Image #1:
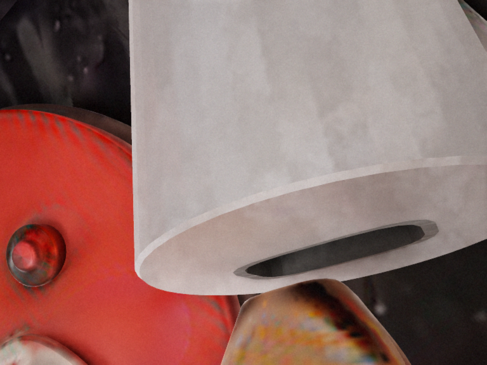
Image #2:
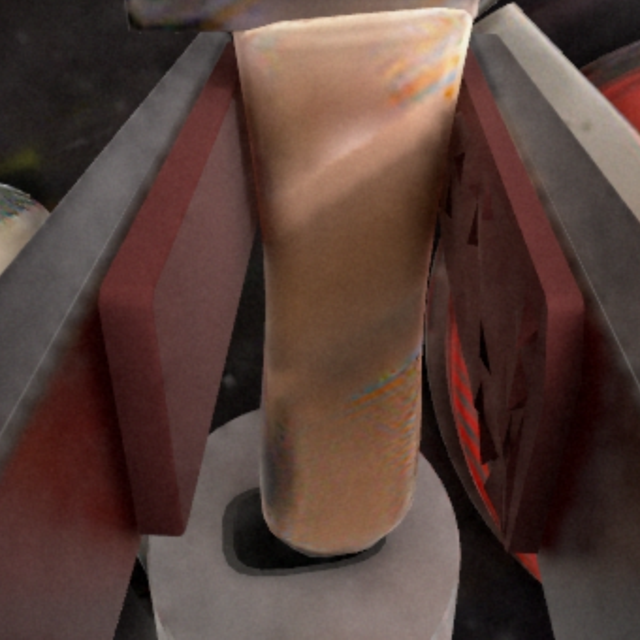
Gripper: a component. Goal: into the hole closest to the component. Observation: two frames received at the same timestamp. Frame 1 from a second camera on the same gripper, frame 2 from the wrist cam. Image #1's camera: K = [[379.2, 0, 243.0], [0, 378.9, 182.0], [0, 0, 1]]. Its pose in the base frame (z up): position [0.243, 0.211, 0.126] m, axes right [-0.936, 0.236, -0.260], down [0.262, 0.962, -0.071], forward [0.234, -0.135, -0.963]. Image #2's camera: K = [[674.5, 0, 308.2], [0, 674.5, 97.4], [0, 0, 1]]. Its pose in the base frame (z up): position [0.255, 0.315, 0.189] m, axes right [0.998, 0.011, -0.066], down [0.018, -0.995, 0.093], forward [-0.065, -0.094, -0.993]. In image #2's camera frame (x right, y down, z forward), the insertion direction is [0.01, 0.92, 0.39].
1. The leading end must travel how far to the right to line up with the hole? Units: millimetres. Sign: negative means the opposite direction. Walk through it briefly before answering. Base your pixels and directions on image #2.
Leading end at [335, 518], hole at [303, 523]
Gap along the axis ≈ 5.6 mm
Pushed straight in, it lands at [334, 538]
Its miss has a component of 31.0 px to the right
Scale that way ≈ 5.05 px/mm
Offset = 31.0 / 5.05 = 6.1 mm
=> -6.1
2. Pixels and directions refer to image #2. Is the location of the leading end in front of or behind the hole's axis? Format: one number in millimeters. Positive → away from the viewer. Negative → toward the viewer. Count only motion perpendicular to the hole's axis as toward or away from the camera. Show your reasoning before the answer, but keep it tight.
Image #2: leading end at [335, 518], hole at [303, 523]
Image #1: leading end at [297, 295], hole at [331, 254]
Let g be the gap along the axis, d the offset away from image #2's camera, and s the offset to the right in image #2
s ≈ 6.1 mm
In image #2 it looks 0.6 mm out along the axis: 0.57 g + 0.82 d - 0.03 s = 0.6
In image #1 it looks 5.0 mm out along the axis: 0.98 g + 0.21 d + 0.03 s = 5.0
Solving: g = 5.5 mm, d = -2.9 mm
=> -2.9
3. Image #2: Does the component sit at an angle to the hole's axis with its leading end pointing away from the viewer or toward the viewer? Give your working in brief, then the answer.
If it were straight, the component would be seen about 35° from end-on
It's seen about 21° from end-on
Its rear end leans 35 - 21 = 14° toward the viewer, so its leading end points away from the viewer
=> away
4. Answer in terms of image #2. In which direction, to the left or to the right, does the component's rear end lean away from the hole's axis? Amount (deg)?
0 degrees
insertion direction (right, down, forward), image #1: [-0.14, -0.89, 0.42]
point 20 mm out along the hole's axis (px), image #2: [302, 452]
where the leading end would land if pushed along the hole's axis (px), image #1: [290, 260]
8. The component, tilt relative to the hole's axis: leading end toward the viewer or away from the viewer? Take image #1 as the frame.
away
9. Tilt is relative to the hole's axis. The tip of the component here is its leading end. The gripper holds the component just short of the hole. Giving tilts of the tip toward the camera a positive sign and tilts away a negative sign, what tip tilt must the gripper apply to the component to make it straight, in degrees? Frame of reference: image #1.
+14°
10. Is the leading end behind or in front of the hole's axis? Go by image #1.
in front
